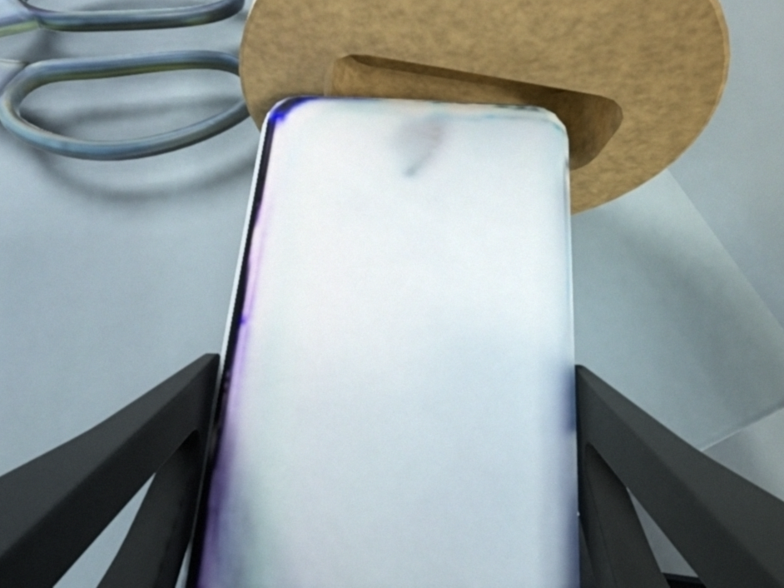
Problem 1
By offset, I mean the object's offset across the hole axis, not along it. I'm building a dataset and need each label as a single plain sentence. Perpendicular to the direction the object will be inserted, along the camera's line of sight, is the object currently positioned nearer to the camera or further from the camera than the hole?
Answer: It is positioned nearer to the camera.
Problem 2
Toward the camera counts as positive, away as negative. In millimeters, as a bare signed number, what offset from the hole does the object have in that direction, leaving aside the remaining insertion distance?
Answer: 4
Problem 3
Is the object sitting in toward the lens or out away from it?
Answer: in
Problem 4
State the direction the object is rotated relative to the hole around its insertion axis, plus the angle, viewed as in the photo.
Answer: counterclockwise, 11°
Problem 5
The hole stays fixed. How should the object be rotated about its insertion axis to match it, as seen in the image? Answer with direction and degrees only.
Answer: clockwise 11 degrees
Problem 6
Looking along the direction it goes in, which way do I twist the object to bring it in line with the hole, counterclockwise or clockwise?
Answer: Twist it 11° clockwise.
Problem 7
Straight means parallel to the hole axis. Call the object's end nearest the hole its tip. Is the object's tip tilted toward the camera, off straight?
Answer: Yes.
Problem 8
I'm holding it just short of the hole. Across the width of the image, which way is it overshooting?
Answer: To the left.
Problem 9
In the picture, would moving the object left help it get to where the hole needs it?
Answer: No
